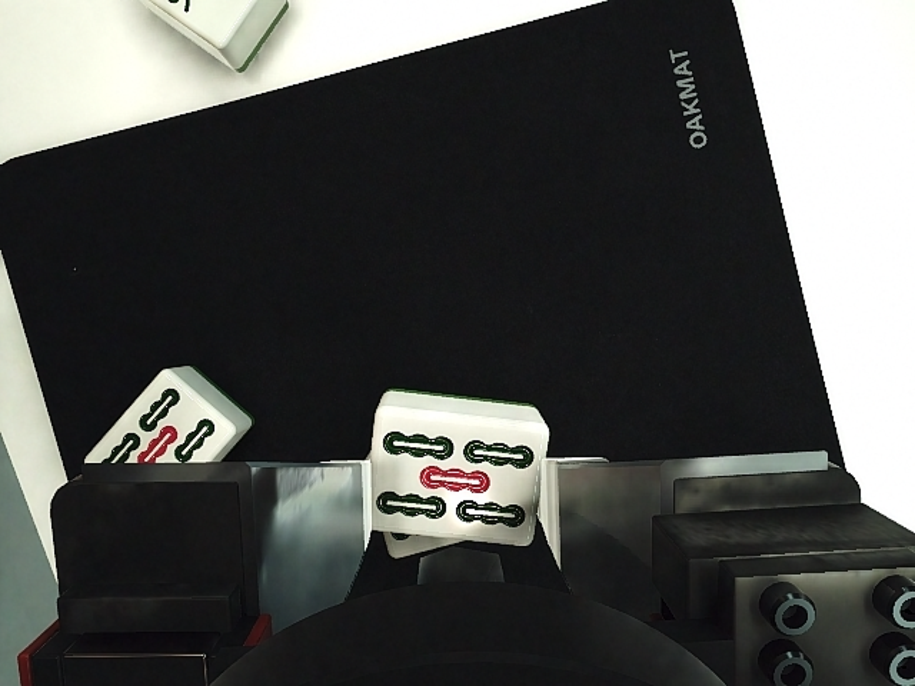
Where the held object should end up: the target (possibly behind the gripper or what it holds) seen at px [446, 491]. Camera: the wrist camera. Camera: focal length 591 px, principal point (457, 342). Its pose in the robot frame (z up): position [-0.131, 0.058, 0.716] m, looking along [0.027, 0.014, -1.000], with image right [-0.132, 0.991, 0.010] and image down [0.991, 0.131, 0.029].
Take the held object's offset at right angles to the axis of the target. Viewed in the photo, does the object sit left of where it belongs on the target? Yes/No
No
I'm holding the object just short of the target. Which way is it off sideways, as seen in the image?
Right.
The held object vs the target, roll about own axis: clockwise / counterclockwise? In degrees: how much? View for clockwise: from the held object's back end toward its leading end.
clockwise, 20.4°
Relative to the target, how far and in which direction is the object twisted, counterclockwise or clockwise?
It's twisted 20.4° clockwise.
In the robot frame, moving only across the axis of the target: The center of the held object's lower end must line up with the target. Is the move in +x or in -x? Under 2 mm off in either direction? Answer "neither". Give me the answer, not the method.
+x
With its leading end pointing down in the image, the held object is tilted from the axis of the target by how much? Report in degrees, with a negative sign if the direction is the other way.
-7.1
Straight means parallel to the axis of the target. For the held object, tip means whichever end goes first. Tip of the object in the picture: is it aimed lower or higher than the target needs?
higher
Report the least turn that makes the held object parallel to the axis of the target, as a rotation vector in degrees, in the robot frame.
[2, -7, 0]
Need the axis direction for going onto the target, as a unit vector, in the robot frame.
[0.00, 0.00, -1.00]
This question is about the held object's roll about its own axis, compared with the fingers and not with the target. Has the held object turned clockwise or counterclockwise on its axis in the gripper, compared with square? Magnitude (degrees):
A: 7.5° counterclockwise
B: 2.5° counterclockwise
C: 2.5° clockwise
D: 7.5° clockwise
D
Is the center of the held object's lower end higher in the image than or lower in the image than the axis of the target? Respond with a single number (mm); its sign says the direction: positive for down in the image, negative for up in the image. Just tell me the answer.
-14.3
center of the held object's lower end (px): (454, 450)
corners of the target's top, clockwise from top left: (363, 456), (503, 422), (528, 526), (389, 559)
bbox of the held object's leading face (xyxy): [372, 386, 538, 513]
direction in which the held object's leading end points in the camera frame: [-0.02, -0.15, 0.99]
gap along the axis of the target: 9.3 mm
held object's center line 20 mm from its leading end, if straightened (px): (454, 467)
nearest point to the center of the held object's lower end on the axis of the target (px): (445, 500)
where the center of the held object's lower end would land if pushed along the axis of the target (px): (454, 444)
